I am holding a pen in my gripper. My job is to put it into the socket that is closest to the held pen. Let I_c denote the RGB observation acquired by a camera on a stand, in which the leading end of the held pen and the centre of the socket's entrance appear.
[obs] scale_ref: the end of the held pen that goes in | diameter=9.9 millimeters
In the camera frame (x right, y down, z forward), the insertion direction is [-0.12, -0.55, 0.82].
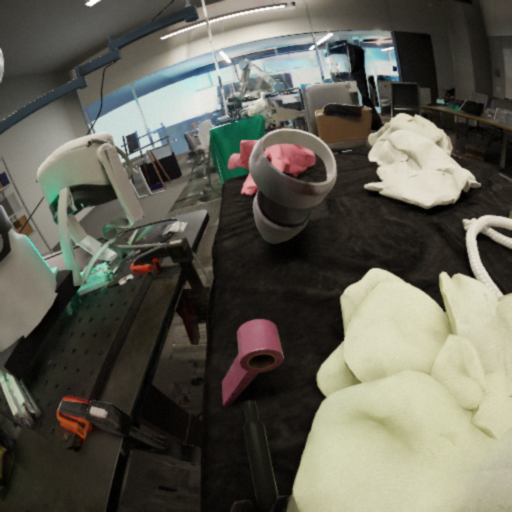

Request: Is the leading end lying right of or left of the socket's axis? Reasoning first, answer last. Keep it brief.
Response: Leading end at [249, 401], socket at [261, 361]
Gap along the axis ≈ 24.0 mm
Pushed straight in, it lands at [245, 363]
Its miss has a component of 16.8 px left
Scale that way ≈ 1.79 px/mm
Offset = 16.8 / 1.79 = 9.4 mm
Answer: Left
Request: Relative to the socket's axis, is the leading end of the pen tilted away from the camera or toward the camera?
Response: Toward
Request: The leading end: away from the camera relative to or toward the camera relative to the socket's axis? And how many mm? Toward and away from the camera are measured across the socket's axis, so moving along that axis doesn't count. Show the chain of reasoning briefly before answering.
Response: Leading end at [249, 401], socket at [261, 361]
Gap along the axis ≈ 24.0 mm
Pushed straight in, it lands at [245, 363]
Its miss has a component of 0.7 px toward the camera
Scale that way ≈ 0.92 px/mm
Offset = 0.7 / 0.92 = 0.8 mm
Answer: Toward, 0.8 mm
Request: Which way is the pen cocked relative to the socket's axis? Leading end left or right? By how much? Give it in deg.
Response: Left, 2 deg
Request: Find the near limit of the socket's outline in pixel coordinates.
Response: [261, 354]
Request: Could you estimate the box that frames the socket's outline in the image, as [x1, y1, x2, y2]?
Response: [248, 354, 275, 368]
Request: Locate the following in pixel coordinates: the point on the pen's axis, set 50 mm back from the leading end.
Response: [266, 495]
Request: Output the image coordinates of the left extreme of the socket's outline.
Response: [248, 363]
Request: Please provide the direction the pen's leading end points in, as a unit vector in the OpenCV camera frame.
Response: [-0.16, -0.71, 0.69]
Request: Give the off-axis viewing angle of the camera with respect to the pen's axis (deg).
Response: 78 deg
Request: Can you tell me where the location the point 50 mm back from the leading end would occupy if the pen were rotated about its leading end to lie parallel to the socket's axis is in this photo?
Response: [262, 497]
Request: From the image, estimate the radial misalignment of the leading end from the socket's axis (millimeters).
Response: 9.4 mm
